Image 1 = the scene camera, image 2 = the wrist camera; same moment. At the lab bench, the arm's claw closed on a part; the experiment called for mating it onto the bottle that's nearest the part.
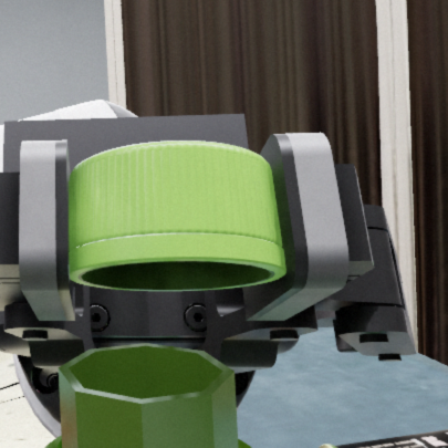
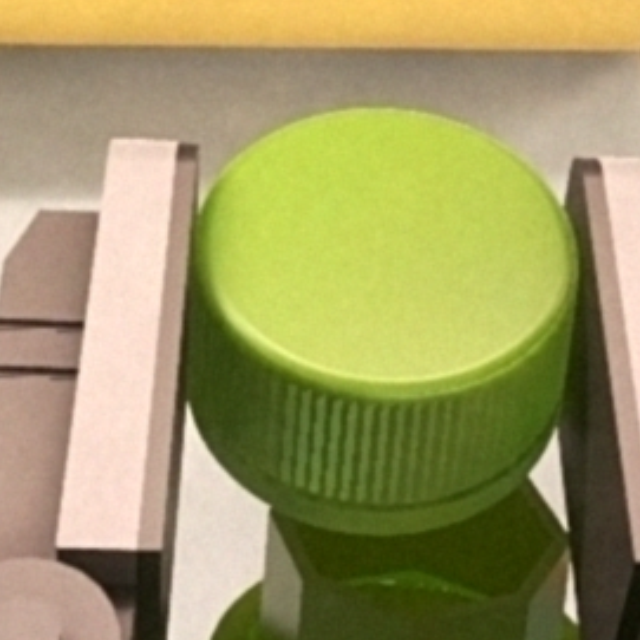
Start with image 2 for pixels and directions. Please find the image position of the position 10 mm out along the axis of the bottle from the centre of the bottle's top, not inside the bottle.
[431, 417]
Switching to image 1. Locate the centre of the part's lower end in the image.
[173, 277]
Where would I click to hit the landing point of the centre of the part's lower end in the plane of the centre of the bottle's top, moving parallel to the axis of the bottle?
[178, 370]
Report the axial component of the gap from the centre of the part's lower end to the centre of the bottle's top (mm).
13.3 mm
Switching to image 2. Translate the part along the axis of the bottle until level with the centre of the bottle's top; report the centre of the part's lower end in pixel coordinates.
[361, 516]
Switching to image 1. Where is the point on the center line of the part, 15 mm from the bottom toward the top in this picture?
[167, 176]
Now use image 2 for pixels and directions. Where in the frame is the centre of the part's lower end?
[374, 373]
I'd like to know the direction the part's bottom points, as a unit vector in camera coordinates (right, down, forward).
[-0.08, 0.80, 0.60]
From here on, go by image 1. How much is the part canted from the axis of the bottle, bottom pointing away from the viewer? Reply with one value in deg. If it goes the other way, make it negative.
-21
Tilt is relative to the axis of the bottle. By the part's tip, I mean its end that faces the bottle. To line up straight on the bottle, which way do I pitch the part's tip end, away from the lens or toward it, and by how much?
Away from the lens, 21°
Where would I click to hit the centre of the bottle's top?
[143, 369]
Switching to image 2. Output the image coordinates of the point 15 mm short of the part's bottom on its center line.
[386, 245]
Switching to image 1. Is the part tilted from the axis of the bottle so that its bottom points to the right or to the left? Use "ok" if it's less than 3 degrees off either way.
ok
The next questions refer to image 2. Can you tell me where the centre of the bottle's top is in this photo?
[420, 525]
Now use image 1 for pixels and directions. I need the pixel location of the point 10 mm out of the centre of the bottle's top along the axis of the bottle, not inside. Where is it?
[140, 299]
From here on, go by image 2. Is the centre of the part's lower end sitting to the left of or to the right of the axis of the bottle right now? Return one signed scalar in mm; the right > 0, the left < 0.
-4.9
